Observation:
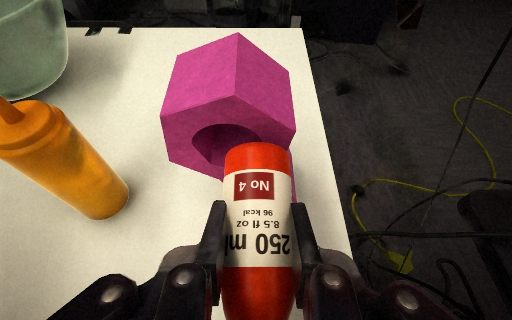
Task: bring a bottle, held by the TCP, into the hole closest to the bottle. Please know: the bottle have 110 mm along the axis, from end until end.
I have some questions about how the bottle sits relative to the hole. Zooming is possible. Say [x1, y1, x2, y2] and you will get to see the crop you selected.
[140, 60, 400, 320]
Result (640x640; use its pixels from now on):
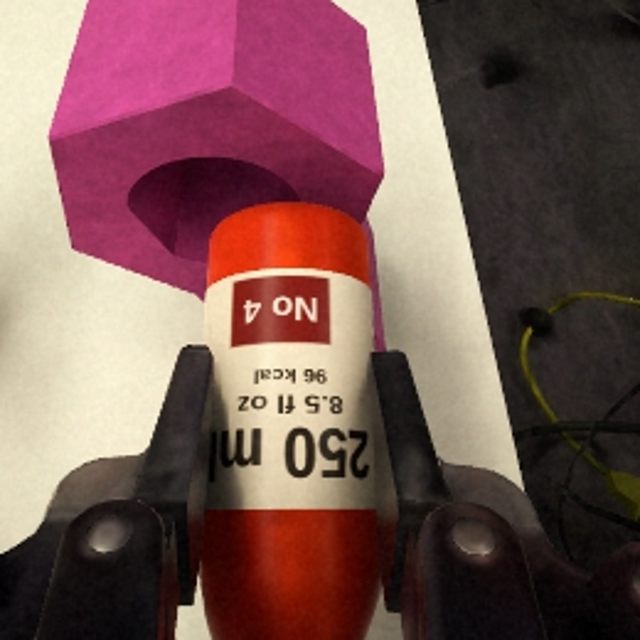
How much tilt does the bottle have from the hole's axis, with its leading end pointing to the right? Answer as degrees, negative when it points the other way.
-1
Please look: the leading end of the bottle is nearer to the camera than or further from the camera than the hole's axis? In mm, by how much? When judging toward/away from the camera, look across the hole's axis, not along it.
Nearer, 1.2 mm
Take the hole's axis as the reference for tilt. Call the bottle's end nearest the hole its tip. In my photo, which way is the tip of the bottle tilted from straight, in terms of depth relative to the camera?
Toward the camera
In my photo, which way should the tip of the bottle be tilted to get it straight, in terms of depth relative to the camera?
Away from the camera
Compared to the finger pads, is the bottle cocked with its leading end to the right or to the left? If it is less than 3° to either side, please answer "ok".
ok
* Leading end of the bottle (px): (288, 231)
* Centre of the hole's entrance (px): (215, 216)
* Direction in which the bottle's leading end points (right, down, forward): [-0.01, -0.92, 0.40]
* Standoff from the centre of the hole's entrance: 4.2 mm
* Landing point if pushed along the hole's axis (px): (288, 215)
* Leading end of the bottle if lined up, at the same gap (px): (214, 232)
